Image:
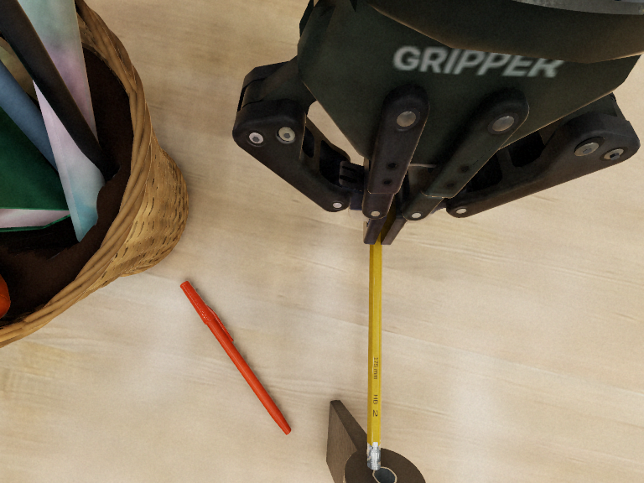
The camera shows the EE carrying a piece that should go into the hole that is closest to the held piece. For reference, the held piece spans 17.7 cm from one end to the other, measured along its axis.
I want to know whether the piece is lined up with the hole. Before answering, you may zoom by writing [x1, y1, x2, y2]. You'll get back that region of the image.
[320, 383, 420, 483]
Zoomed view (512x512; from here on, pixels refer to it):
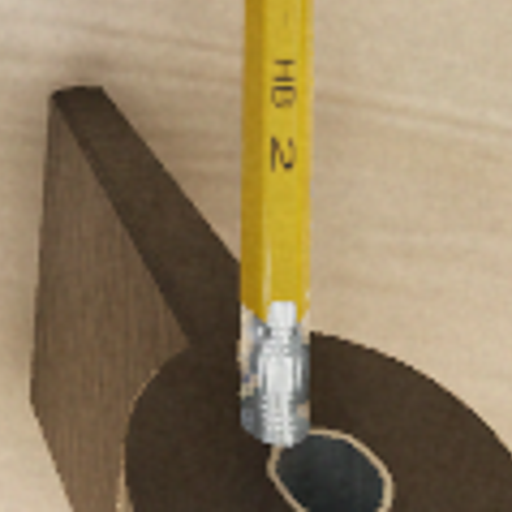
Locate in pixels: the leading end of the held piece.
(275, 421)
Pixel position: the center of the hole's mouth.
(330, 476)
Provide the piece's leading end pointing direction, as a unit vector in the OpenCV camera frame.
[-0.03, 0.99, -0.13]
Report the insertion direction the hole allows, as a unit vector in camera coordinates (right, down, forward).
[-0.07, 1.00, -0.04]
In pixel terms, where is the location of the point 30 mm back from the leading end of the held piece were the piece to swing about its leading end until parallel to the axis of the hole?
(291, 143)
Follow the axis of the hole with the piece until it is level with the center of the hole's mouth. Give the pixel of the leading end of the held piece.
(272, 465)
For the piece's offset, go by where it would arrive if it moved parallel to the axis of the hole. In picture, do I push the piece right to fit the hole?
Yes
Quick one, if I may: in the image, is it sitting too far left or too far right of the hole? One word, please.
left
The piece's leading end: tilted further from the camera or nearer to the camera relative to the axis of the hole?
Nearer
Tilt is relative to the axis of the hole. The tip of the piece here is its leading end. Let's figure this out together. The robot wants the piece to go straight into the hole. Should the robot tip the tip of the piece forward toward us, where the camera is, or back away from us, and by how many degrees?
Back away from us, 4.1 degrees.
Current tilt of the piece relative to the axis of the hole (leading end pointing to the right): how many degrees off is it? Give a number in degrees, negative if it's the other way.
3.1
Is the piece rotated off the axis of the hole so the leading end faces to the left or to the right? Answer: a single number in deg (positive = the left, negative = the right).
-3.1
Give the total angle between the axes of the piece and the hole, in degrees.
5.1°
